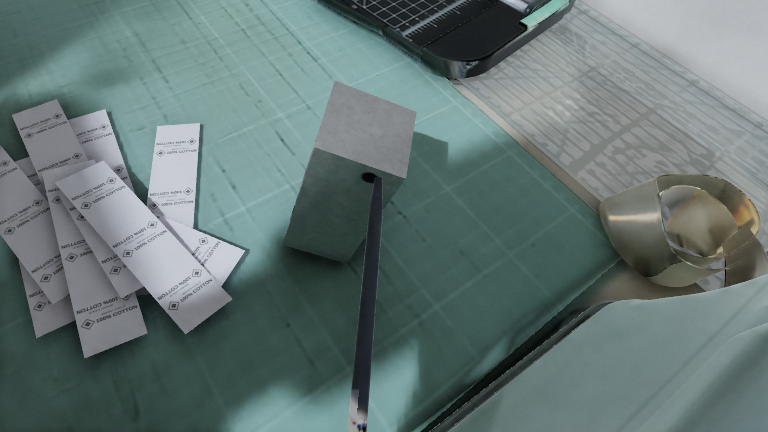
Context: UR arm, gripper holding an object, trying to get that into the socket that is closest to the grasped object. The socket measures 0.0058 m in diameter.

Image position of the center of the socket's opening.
(369, 177)
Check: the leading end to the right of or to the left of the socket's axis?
right
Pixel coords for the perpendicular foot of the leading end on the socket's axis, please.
(368, 183)
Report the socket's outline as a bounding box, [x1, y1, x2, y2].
[361, 172, 377, 182]
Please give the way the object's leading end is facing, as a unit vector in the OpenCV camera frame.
[0.06, -0.85, 0.52]
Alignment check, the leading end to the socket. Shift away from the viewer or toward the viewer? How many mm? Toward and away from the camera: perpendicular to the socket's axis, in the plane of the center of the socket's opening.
3.8 mm away
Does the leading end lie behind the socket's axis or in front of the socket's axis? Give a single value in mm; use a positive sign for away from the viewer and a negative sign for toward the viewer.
-3.8
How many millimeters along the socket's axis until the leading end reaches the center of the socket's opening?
2.6 mm
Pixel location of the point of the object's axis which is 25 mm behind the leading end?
(373, 243)
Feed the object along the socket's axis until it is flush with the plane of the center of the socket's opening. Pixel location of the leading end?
(379, 173)
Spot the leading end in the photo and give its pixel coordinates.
(378, 178)
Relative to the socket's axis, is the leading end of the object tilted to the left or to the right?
left
